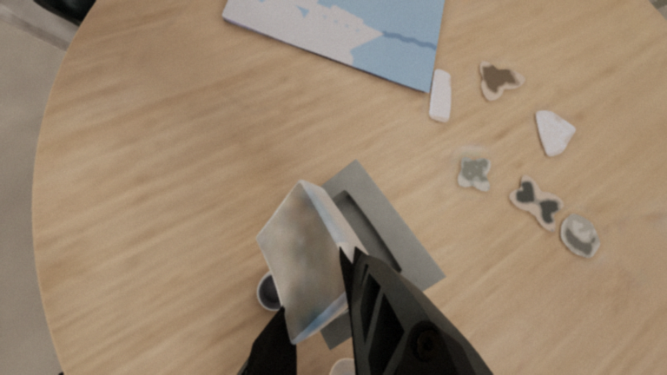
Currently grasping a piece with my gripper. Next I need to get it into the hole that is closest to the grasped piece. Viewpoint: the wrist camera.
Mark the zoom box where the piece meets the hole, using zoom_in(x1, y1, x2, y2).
zoom_in(200, 125, 450, 375)
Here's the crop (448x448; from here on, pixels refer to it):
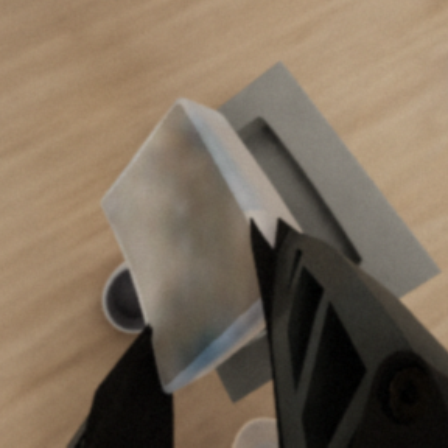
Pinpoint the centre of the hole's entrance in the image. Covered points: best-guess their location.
(253, 225)
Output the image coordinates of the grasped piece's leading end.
(216, 232)
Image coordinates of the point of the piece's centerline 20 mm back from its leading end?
(173, 233)
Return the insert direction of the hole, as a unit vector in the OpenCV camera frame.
[0.32, 0.19, 0.93]
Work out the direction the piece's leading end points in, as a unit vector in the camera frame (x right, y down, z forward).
[0.57, 0.21, 0.80]
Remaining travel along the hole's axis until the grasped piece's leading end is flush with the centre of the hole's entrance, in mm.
23.5 mm
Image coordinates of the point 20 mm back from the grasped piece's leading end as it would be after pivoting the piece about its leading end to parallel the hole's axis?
(189, 237)
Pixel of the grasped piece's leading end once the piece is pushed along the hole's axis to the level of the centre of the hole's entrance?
(240, 228)
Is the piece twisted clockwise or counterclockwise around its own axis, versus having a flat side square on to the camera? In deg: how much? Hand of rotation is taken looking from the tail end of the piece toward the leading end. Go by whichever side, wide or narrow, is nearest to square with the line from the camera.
counterclockwise, 34°
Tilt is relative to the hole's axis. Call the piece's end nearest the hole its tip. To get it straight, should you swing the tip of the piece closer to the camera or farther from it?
farther
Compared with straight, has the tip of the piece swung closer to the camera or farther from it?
closer
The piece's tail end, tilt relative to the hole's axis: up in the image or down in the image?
up
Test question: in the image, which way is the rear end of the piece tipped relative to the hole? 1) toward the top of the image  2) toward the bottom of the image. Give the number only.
1
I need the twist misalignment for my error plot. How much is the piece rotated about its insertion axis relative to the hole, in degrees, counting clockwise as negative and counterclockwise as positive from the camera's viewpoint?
3°
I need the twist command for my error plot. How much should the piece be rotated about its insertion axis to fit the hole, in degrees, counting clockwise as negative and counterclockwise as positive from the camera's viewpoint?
-3°
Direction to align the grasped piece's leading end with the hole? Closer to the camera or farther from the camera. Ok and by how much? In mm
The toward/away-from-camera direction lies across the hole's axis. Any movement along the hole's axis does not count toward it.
closer, 5.0 mm
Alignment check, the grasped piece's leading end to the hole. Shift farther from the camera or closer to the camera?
closer
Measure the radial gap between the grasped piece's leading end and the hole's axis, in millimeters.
5.0 mm
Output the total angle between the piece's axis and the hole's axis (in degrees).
16°
